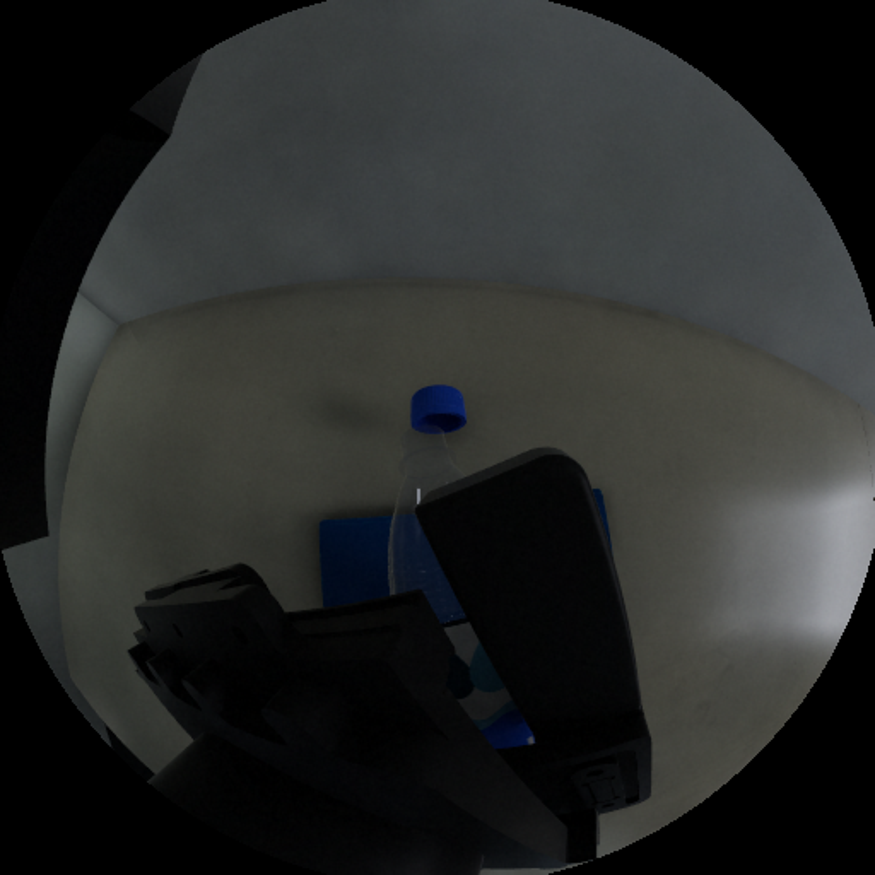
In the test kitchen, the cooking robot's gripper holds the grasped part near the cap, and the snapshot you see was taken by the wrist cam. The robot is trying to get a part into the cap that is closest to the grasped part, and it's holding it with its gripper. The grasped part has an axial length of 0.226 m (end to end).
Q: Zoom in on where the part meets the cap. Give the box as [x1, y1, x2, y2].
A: [350, 360, 530, 540]
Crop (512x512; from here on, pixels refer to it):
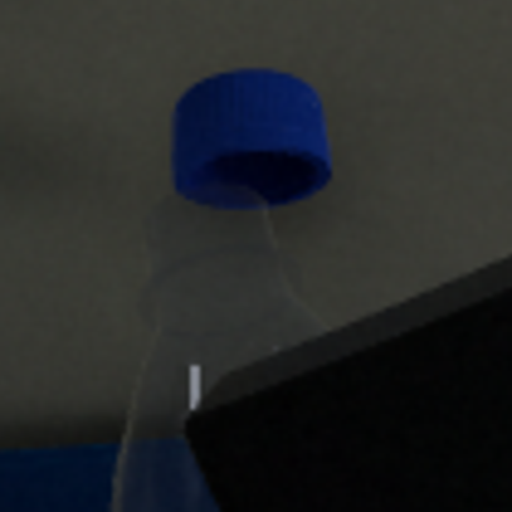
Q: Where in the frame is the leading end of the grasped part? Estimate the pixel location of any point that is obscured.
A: [203, 222]
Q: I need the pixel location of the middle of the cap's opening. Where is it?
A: [252, 179]
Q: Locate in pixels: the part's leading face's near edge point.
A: [197, 184]
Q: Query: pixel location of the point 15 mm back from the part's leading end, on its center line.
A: [219, 286]
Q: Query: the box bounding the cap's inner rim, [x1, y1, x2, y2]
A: [186, 151, 318, 205]
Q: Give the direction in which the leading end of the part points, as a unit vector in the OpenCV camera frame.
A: [-0.22, -0.81, 0.55]
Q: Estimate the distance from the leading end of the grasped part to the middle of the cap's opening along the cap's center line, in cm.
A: 0.7
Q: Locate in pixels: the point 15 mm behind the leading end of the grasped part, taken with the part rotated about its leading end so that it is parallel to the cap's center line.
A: [207, 294]
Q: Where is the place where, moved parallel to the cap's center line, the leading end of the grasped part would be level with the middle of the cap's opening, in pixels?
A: [202, 188]
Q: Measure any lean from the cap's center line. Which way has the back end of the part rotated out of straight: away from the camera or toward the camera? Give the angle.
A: Toward the camera, 13°
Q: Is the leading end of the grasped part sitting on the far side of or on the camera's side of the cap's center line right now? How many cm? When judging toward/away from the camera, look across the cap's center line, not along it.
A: Unclear from this view: probably between 0.4 cm to the camera's side and 0.7 cm to the far side. I'd look again from closer, or from another side.
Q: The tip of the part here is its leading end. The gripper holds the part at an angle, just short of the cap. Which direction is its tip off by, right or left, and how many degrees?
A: Left, 9 degrees
